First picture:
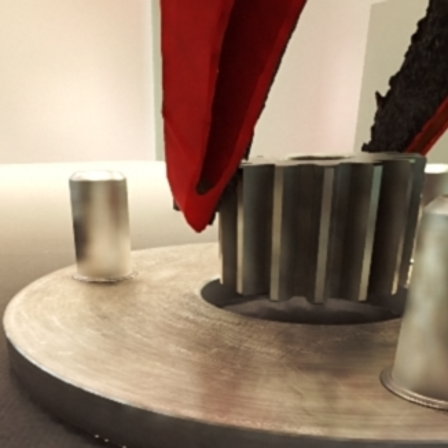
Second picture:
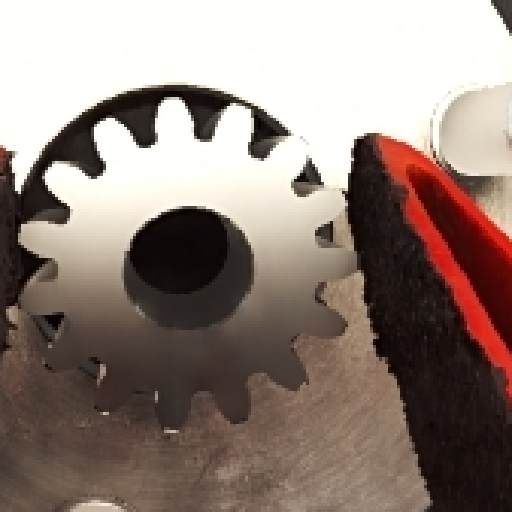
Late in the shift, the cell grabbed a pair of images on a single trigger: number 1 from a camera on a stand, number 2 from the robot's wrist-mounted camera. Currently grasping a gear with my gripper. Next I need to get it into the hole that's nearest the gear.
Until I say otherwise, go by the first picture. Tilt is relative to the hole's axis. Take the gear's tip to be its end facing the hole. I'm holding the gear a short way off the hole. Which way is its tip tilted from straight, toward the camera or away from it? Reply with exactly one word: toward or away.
away
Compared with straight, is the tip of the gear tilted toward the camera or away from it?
The tip is tilted 2° away from the camera.
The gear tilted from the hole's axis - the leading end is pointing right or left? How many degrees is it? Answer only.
1° right
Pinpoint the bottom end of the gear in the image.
[309, 277]
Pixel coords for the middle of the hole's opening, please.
[306, 290]
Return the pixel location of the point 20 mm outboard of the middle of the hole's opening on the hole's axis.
[315, 200]
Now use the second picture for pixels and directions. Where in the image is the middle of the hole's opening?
[175, 242]
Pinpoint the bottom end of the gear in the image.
[178, 245]
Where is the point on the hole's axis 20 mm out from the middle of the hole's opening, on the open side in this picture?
[188, 258]
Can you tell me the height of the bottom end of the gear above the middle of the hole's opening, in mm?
3.2
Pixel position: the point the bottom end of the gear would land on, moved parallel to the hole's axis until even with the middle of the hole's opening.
[177, 243]
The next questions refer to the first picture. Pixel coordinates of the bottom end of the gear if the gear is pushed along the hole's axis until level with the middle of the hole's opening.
[308, 290]
